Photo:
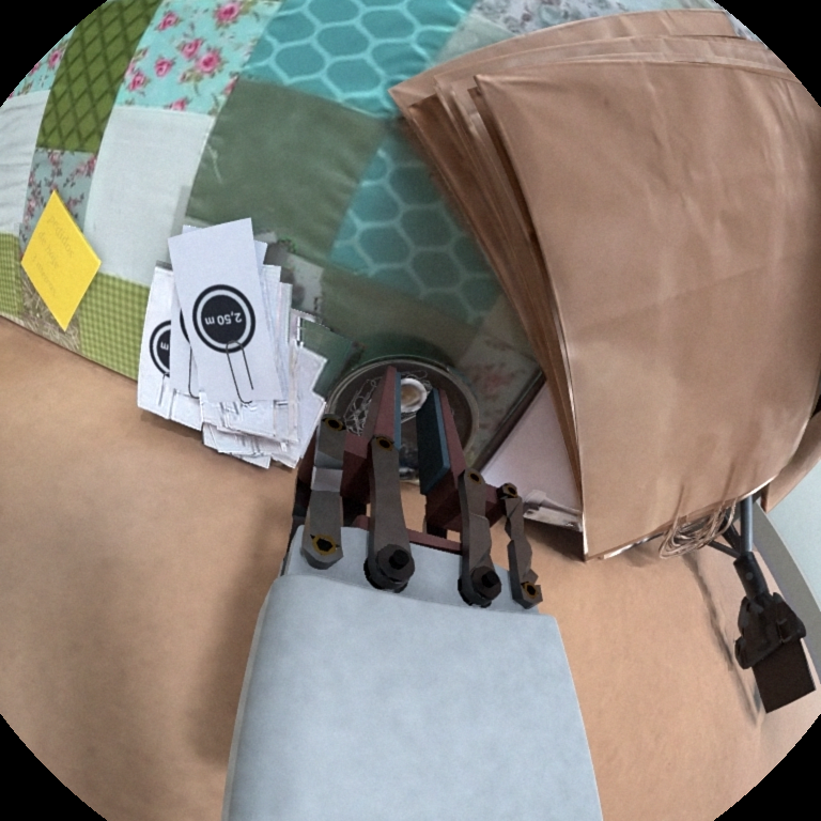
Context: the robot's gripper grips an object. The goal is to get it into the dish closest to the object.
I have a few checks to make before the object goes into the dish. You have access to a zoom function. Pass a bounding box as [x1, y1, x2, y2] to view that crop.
[230, 170, 600, 540]
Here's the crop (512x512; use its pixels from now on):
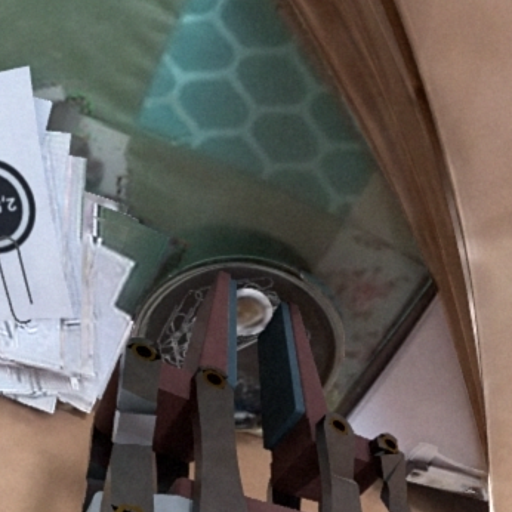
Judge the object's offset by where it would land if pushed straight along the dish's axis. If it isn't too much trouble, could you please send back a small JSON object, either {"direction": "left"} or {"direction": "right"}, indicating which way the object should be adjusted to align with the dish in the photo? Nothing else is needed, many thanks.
{"direction": "left"}
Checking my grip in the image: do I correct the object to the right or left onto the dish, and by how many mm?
Left, 3.4 mm
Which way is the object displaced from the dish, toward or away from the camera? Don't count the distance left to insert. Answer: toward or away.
toward
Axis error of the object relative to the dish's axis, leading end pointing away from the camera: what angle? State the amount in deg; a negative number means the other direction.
+1
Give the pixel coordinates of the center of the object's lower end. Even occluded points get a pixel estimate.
(246, 311)
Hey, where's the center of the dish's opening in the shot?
(238, 357)
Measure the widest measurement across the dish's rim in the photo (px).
203 px
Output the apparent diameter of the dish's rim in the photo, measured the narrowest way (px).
163 px
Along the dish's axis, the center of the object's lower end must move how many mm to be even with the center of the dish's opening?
3.2 mm
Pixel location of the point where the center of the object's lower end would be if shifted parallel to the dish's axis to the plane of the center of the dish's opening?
(245, 306)
